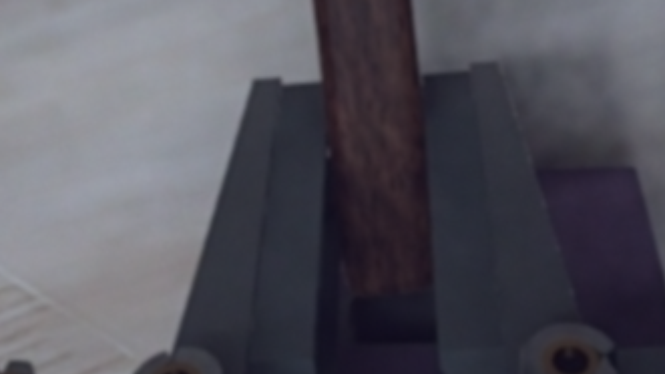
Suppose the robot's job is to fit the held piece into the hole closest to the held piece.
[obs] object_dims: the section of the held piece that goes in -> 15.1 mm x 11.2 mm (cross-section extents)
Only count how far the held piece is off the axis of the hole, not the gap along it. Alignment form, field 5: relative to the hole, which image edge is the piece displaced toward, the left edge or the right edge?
Left edge

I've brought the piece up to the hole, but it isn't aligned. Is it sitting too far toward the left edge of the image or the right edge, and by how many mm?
The left edge, 1.3 mm

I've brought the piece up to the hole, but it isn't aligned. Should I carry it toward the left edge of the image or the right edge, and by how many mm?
The right edge, 1.3 mm

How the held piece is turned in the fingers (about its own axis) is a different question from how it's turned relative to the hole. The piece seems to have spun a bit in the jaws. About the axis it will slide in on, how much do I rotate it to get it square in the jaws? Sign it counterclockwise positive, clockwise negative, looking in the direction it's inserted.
-3°

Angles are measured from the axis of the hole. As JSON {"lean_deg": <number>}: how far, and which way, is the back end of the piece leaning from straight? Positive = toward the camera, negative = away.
{"lean_deg": 2}

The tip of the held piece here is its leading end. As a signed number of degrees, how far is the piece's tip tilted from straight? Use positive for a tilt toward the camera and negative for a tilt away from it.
-2°

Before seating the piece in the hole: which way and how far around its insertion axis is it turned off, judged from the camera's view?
counterclockwise 7°
